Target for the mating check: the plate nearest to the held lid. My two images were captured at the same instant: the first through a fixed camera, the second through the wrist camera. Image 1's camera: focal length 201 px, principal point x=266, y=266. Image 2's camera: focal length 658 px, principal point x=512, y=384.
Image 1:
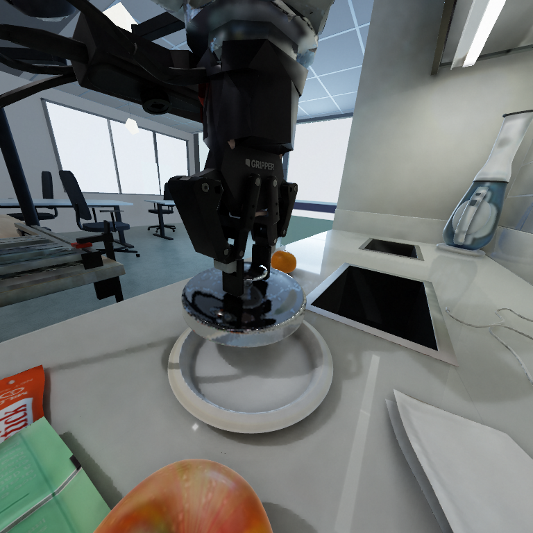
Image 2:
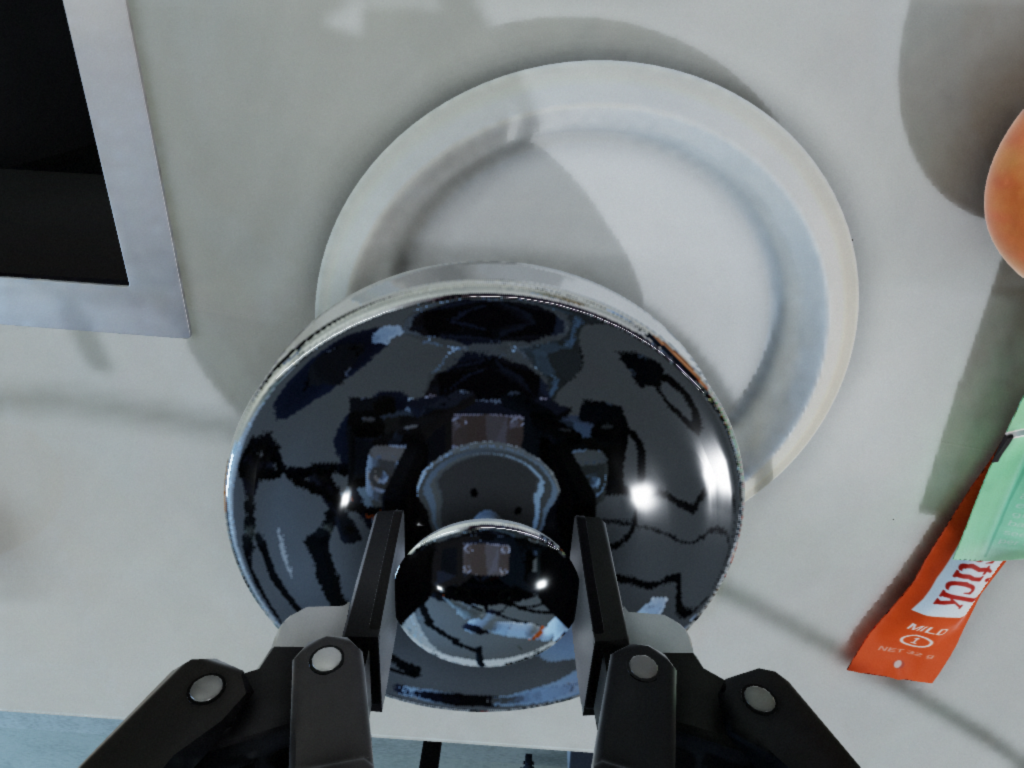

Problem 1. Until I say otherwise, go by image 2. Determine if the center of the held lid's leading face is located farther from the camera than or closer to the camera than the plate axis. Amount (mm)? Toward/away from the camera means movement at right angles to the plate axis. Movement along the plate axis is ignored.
Farther, 29 mm

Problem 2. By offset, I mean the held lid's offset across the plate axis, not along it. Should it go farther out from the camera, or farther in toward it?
Farther in toward the camera, 29 mm.

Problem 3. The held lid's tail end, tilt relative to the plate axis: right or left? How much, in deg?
Right, 4°

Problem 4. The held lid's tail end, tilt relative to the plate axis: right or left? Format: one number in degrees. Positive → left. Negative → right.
-4

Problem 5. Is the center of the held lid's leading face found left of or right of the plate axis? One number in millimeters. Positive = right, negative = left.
-24

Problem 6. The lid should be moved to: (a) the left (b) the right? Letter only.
b

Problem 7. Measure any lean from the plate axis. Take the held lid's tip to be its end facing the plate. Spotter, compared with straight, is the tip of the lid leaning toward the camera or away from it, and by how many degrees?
Away from the camera, 4°

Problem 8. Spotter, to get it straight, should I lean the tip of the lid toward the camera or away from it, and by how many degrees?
Toward the camera, 4°
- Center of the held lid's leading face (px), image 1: x=245, y=301
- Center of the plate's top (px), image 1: x=254, y=344
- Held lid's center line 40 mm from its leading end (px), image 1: x=247, y=269
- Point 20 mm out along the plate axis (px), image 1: x=255, y=327
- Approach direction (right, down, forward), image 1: [-0.07, 0.94, 0.34]
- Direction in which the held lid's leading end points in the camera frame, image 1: [-0.09, 0.90, 0.42]
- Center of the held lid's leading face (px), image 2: x=487, y=494
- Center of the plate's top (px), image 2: x=577, y=357
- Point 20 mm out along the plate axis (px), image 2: x=580, y=392
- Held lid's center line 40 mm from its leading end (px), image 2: x=486, y=600
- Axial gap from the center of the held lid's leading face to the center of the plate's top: 26 mm
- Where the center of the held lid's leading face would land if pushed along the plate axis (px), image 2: x=493, y=440
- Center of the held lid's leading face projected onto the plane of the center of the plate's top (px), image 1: x=244, y=321
